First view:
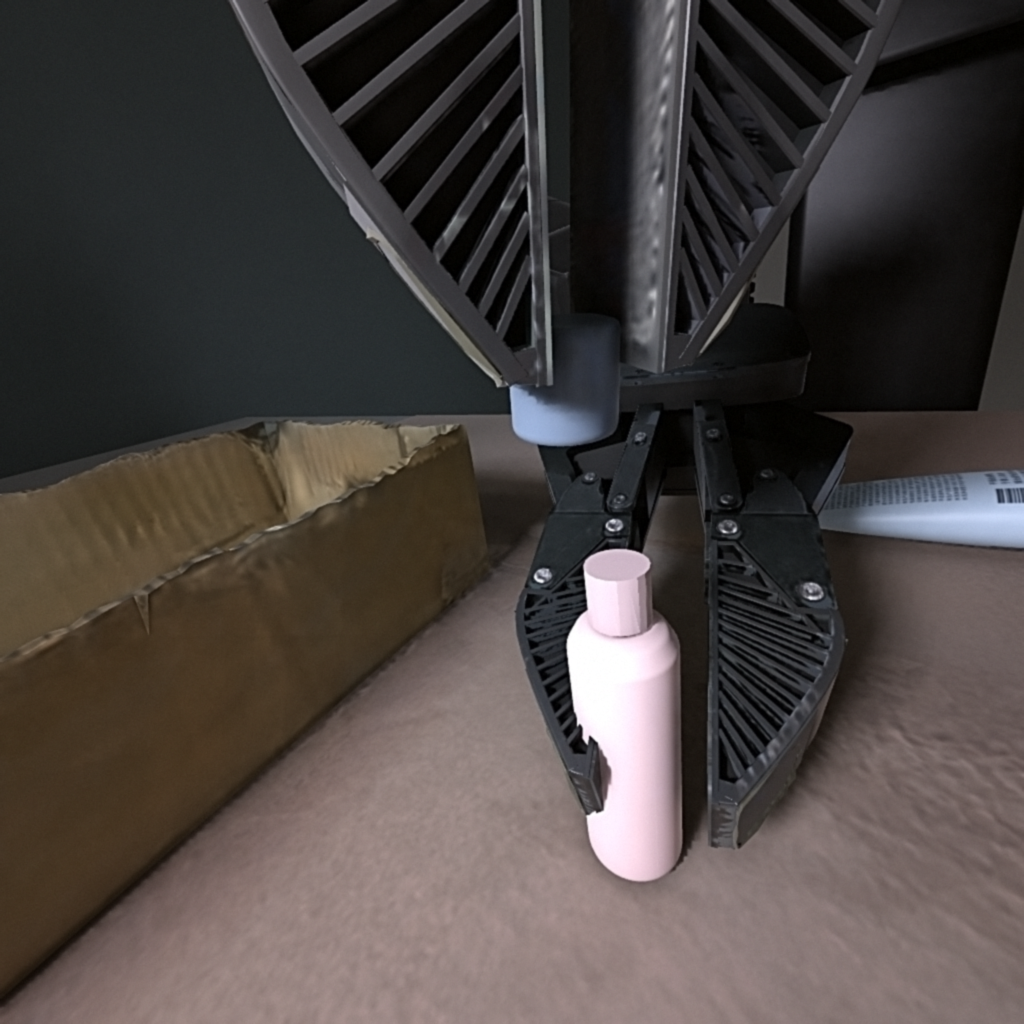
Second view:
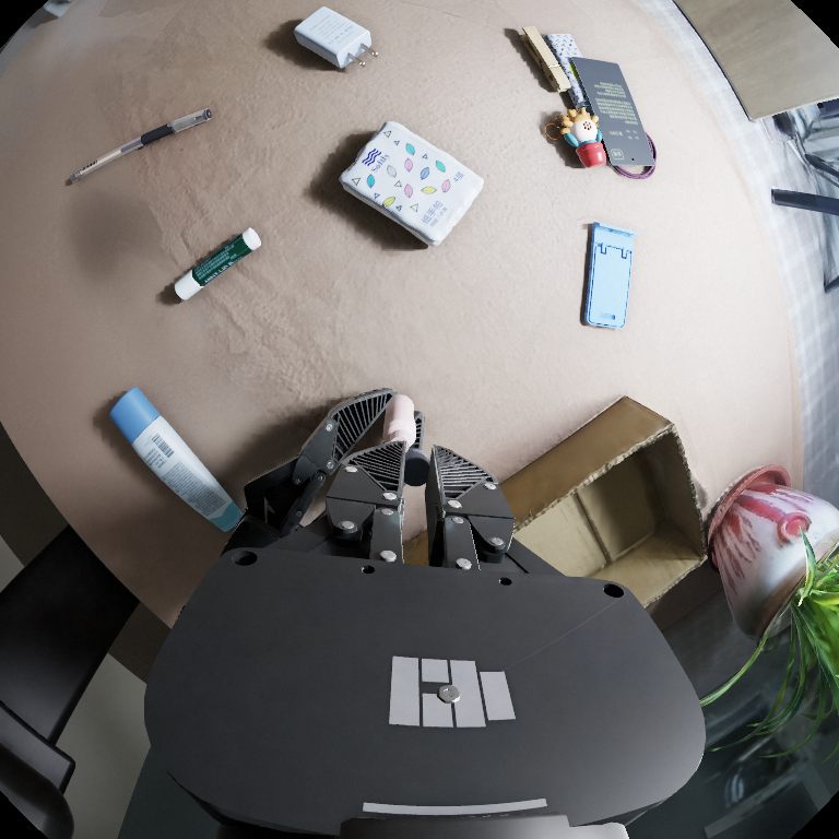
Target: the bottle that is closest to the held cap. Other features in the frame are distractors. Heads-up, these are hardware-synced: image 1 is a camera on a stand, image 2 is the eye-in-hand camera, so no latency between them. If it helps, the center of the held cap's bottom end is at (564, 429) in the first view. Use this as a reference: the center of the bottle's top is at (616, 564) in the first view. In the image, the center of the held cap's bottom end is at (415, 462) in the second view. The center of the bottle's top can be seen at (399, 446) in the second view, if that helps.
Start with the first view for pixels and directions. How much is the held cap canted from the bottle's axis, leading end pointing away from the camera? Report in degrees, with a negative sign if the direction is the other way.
6.1
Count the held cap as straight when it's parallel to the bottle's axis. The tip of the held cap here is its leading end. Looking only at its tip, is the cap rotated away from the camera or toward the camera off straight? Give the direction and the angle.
Away from the camera, 6.1°
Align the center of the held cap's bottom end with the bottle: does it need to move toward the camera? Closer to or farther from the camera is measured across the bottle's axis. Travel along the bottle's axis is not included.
no
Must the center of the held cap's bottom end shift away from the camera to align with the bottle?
yes
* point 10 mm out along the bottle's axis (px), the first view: (613, 511)
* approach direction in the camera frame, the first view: [0.14, 0.92, 0.37]
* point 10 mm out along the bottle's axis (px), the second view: (399, 453)
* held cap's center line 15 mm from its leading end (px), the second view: (415, 472)
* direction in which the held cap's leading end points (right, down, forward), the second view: [-0.02, -0.22, 0.98]
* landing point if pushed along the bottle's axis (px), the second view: (413, 442)
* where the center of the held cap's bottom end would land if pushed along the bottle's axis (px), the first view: (579, 583)
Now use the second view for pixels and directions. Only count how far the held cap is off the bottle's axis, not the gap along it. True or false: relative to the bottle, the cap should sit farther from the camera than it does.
True
